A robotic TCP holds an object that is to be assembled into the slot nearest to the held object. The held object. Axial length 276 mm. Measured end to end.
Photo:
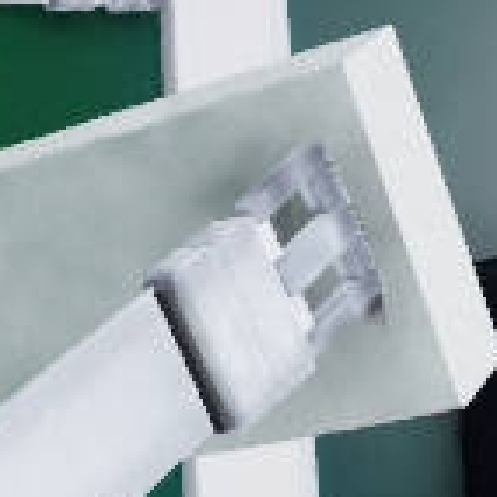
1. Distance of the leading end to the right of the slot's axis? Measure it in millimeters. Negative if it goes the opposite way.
1.3
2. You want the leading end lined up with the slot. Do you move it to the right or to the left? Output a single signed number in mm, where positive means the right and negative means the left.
-1.3
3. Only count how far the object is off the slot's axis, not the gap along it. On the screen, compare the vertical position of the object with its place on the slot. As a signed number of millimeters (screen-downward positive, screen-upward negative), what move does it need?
+5.9 mm
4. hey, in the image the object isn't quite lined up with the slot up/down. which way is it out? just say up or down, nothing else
up
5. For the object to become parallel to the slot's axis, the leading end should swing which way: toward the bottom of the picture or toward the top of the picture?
Down
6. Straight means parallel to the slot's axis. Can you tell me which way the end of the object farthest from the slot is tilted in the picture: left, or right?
Left
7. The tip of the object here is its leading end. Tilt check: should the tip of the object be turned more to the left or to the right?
left
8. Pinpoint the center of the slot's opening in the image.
(350, 243)
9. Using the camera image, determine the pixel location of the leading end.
(351, 213)
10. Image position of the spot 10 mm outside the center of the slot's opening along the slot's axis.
(320, 271)
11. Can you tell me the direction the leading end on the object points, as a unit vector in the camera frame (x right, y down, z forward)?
[0.61, -0.52, 0.60]
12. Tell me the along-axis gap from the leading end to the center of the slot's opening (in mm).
4.6
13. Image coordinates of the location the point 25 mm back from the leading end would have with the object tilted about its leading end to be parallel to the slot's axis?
(270, 287)
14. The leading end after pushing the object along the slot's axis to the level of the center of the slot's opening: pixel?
(364, 200)
